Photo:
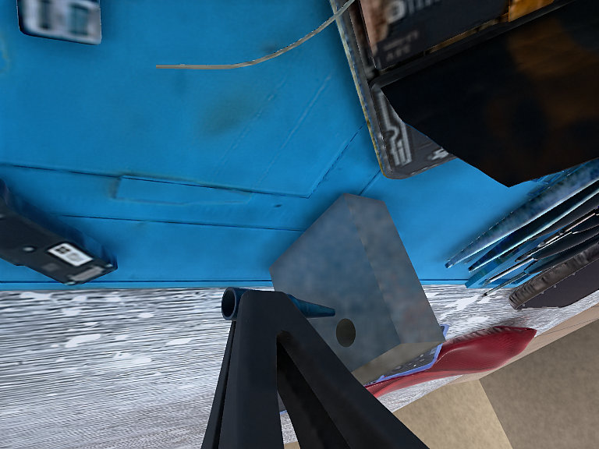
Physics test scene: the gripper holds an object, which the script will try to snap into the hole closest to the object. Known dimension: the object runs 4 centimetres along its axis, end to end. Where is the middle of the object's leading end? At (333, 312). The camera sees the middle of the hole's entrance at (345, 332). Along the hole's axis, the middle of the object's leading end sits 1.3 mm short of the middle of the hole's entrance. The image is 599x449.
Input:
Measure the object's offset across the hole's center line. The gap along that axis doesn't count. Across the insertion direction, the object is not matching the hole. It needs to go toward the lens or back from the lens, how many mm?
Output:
Toward the lens, 4.1 mm.
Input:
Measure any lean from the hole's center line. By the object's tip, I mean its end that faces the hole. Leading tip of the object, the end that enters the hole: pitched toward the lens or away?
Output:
Toward the lens
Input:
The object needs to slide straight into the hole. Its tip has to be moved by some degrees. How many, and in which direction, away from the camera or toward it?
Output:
2 degrees, away from the camera.
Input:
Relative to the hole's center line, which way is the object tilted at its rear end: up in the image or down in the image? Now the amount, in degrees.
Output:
4° up
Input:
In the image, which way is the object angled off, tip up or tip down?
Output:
Tip down
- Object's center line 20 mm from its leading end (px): (285, 308)
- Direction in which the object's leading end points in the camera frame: [0.81, 0.18, 0.55]
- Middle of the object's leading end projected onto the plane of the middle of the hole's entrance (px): (336, 312)
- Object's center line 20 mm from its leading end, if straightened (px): (285, 312)
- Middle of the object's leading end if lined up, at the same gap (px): (342, 332)
